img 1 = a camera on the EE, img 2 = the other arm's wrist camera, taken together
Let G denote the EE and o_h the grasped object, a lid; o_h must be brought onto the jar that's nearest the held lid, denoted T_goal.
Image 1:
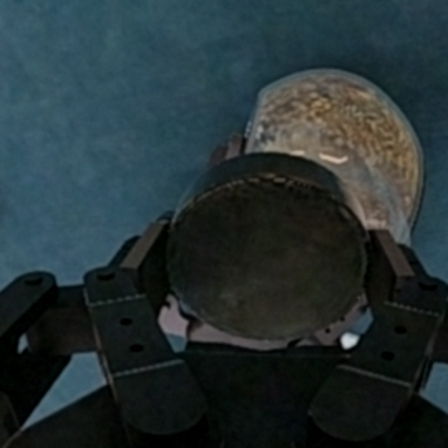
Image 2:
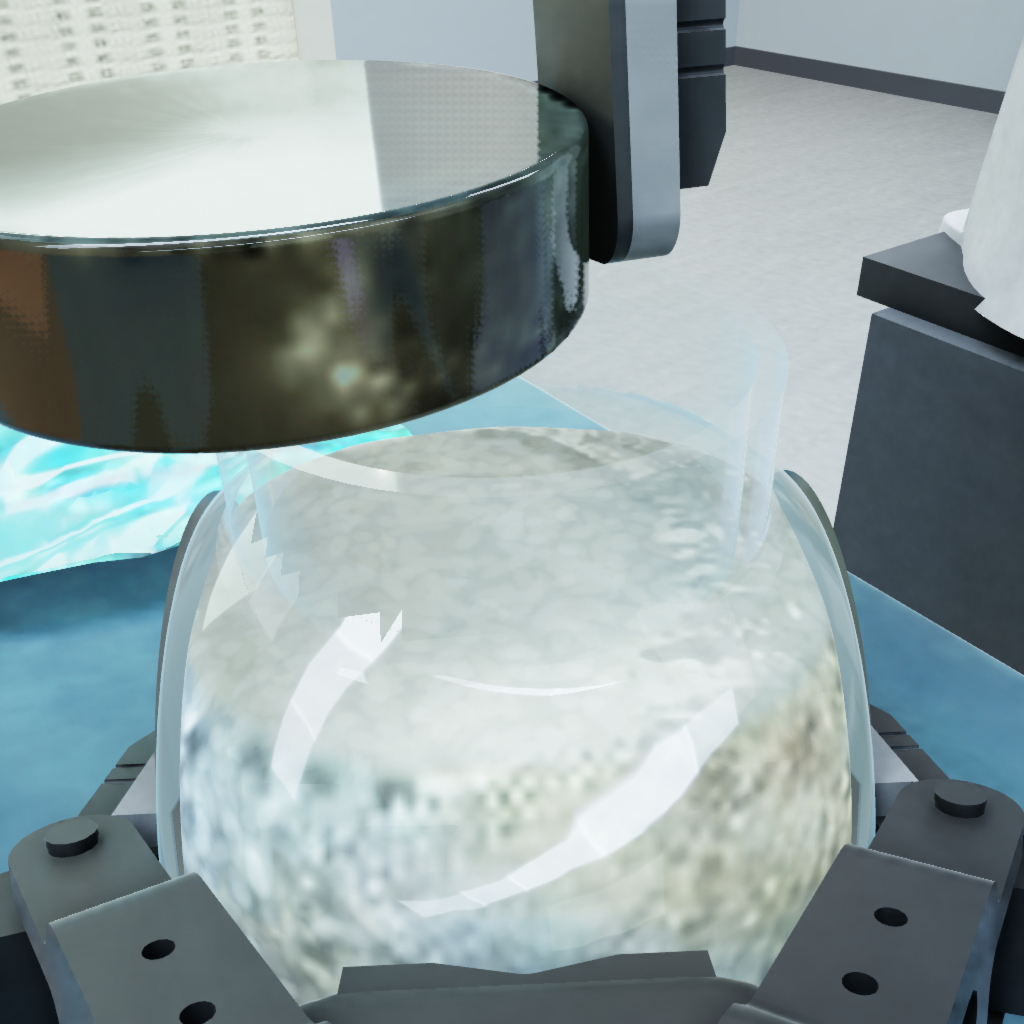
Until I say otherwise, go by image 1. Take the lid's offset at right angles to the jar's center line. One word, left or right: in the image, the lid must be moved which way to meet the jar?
right

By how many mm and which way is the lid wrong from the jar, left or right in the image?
20.0 mm left

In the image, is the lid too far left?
Yes

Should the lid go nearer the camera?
No

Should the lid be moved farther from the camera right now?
Yes
